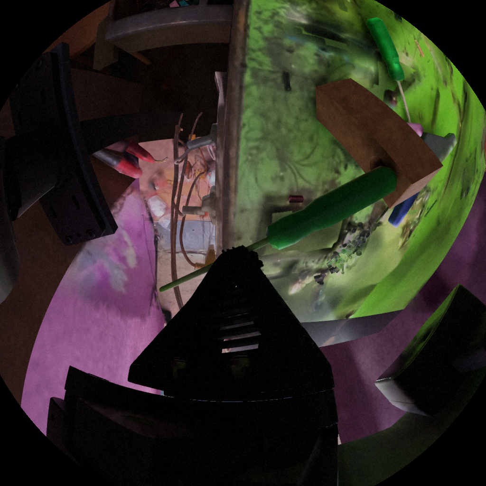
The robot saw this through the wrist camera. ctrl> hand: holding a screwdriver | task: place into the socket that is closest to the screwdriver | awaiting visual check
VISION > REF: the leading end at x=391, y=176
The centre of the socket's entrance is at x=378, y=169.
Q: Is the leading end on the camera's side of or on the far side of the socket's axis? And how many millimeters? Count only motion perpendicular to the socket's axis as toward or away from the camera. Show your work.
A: Leading end at x=391, y=176, socket at x=378, y=169
Gap along the axis ≈ 0.5 mm
Pushed straight in, it lands at x=392, y=176
Its miss has a component of 9.5 px towards the camera
Scale that way ≈ 0.88 px/mm
Offset = 9.5 / 0.88 = 10.8 mm
Final answer: 10.8 mm to the camera's side
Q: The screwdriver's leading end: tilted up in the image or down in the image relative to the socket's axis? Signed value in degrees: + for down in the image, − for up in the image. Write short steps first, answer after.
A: Leading end at x=391, y=176
50 mm back along its center line: x=324, y=211
If it were straight, that would be at x=324, y=209
The difference has a component of 1.3 px down in the image
At about 1.92 px/mm, that's 1.3 / 1.92 = 0.7 mm
Its back end leans asin(0.7 / 50) = 1° that way, so its leading end points up in the image
Final answer: -1
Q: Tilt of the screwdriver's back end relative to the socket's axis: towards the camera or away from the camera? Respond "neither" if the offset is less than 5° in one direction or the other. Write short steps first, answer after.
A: If it were straight, the screwdriver would be seen about 52° from end-on
It's seen about 53° from end-on
Its back end leans 53 - 52 = 1° away from the camera, so its leading end points towards the camera
Final answer: neither
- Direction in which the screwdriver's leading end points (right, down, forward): [0.87, -0.44, -0.20]
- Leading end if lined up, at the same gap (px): x=377, y=169
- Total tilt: 1°
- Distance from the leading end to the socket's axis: 12.9 mm
